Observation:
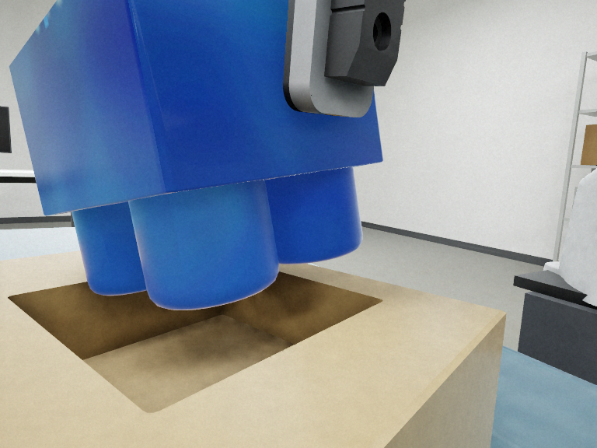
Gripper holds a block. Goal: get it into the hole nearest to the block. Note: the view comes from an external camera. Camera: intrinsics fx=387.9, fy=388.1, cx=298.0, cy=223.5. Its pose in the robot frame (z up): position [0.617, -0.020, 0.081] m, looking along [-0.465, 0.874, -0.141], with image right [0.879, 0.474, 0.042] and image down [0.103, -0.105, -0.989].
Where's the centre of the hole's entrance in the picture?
(204, 298)
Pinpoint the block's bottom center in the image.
(231, 268)
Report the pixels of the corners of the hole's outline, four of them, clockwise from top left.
(5, 296), (223, 256), (385, 300), (149, 415)
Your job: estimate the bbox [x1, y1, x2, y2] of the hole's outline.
[5, 256, 385, 415]
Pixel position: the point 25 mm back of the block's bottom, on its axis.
(214, 175)
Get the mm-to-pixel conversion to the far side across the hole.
1.3
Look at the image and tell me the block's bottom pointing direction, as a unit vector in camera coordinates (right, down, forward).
[0.16, 0.98, 0.11]
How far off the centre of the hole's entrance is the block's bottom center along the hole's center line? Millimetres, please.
7 mm
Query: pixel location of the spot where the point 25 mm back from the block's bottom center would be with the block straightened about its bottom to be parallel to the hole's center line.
(233, 174)
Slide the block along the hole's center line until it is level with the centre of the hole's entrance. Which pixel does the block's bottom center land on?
(231, 292)
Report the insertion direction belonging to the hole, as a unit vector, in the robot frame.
[0.00, 0.00, -1.00]
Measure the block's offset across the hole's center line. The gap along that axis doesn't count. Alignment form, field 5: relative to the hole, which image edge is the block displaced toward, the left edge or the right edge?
Right edge
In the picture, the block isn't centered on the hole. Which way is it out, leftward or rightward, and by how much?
Rightward, 7 mm
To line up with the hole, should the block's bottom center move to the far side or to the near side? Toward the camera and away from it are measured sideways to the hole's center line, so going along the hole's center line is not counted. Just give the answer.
Near side
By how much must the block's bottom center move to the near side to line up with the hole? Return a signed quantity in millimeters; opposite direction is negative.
+4
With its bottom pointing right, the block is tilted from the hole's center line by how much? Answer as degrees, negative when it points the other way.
+11
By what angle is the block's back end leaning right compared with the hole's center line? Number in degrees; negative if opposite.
-11
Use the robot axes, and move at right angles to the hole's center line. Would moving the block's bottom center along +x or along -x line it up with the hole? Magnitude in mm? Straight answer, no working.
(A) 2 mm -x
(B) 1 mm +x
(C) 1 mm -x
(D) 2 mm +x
A
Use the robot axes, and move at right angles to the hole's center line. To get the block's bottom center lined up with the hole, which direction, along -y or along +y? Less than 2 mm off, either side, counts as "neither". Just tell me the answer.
-y
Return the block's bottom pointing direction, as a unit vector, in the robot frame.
[0.19, 0.07, -0.98]
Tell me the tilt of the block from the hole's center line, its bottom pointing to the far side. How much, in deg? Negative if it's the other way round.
-4
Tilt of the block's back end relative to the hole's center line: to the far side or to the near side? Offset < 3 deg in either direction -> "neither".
Far side
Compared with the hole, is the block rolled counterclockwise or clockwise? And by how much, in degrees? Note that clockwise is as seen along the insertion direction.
Clockwise, 2 deg
